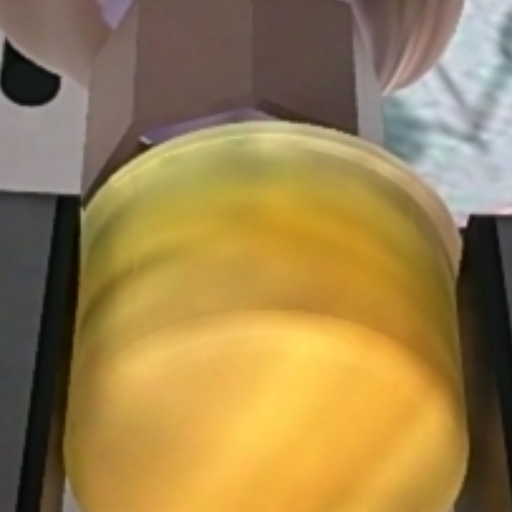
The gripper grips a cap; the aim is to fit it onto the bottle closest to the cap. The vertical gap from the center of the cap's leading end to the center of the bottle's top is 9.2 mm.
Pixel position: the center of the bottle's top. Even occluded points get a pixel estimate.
(235, 212)
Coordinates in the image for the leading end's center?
(267, 270)
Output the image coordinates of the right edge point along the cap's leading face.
(464, 270)
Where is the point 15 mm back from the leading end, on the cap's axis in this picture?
(267, 403)
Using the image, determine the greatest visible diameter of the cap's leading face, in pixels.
394
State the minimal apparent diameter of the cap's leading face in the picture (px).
287
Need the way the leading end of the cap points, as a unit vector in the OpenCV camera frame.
[-0.03, -0.62, 0.79]
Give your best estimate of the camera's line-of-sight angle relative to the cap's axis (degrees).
43
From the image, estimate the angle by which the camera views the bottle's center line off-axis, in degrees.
43
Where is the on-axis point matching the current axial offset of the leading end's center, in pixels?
(235, 287)
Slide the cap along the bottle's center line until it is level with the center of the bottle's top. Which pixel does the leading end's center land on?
(267, 195)
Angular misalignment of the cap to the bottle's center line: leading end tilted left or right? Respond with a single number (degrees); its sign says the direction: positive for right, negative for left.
0
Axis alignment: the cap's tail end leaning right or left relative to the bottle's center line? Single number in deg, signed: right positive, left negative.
0
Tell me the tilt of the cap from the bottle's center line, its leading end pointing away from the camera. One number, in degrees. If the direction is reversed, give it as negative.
1
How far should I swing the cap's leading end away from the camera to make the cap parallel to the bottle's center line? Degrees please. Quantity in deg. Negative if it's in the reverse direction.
-1
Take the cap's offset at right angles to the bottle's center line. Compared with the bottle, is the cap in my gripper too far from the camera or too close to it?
It's too close to the camera.
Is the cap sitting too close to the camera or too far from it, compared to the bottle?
Too close
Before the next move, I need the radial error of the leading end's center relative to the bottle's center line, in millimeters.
3.3
